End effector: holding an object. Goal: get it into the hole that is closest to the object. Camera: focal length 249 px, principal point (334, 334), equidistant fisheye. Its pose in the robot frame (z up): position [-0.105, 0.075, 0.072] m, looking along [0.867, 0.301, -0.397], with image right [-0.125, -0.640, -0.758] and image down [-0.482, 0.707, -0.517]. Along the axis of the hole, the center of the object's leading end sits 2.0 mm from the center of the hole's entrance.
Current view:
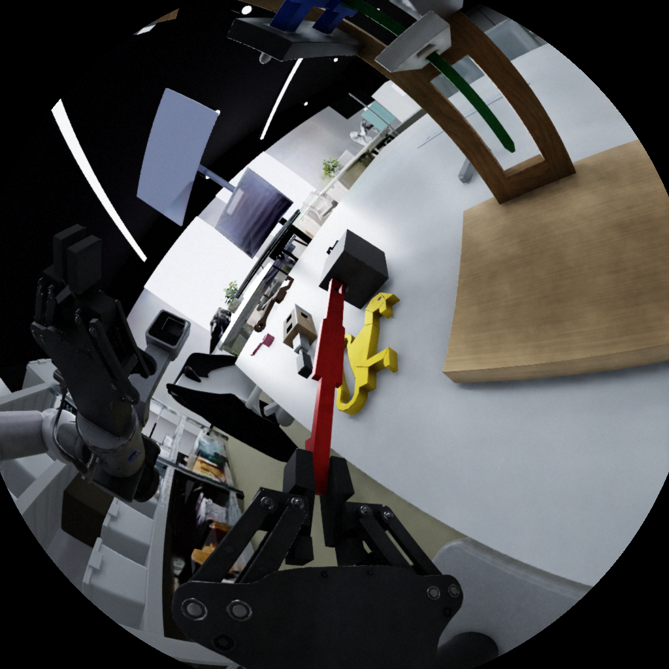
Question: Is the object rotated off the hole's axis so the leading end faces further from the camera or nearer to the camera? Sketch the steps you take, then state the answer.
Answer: Leading end at (337, 281)
50 mm back along its center line: (333, 318)
If it were straight, that would be at (331, 320)
The difference has a component of 1.7 px nearer to the camera
At about 1.12 px/mm, that's 1.7 / 1.12 = 1.5 mm
Its back end leans asin(1.5 / 50) = 2° that way, so its leading end points further from the camera
Final answer: further
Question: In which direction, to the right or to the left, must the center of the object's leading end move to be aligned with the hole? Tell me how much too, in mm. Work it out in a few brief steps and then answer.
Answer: Leading end at (337, 281), hole at (339, 285)
Gap along the axis ≈ 2.0 mm
Pushed straight in, it lands at (337, 279)
Its miss has a component of 2.5 px to the left
Scale that way ≈ 1.19 px/mm
Offset = 2.5 / 1.19 = 2.1 mm
Final answer: right, 2.1 mm
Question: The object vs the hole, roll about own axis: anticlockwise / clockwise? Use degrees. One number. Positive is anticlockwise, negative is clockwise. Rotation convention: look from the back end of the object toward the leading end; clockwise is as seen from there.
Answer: 3
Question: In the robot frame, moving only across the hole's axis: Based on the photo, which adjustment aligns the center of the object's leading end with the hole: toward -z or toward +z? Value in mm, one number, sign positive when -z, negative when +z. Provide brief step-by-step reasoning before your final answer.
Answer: Move to the right ≈ 2.1 mm, along [-0.18, -0.52, -0.84]
Move further from the camera ≈ 5.7 mm, along [0.28, 0.79, -0.55]
z: 2.1 × -0.84 + 5.7 × -0.55 = -4.9 mm
Final answer: 4.9
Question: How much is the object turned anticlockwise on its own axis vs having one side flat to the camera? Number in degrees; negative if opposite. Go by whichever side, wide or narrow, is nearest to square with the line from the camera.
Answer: -23
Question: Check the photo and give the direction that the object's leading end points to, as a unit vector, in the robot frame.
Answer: [0.95, -0.30, 0.01]
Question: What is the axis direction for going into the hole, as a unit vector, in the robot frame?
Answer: [0.94, -0.34, 0.00]
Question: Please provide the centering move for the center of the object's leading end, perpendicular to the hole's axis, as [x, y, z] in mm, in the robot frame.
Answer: [1.2, 3.4, -4.9]
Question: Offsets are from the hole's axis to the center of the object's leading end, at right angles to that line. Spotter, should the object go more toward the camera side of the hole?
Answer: No
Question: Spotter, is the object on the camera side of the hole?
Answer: Yes
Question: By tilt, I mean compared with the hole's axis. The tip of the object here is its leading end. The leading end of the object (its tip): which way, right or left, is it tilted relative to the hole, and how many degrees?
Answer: Left, 2°
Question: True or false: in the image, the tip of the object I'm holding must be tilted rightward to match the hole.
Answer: True
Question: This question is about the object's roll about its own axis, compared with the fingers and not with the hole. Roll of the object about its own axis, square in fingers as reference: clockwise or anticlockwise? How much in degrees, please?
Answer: anticlockwise, 2 degrees
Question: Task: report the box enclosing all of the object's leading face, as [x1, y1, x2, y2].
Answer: [331, 277, 343, 285]
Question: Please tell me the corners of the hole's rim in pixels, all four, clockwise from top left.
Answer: (333, 276), (351, 286), (344, 295), (327, 285)
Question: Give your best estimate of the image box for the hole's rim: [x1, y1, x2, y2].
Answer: [327, 276, 351, 295]
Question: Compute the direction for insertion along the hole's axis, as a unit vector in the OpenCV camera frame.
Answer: [0.10, -0.69, 0.72]
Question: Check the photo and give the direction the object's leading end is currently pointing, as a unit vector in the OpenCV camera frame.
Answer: [0.06, -0.67, 0.74]
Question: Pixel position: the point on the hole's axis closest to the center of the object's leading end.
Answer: (339, 287)
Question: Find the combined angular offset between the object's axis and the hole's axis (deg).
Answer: 2 degrees
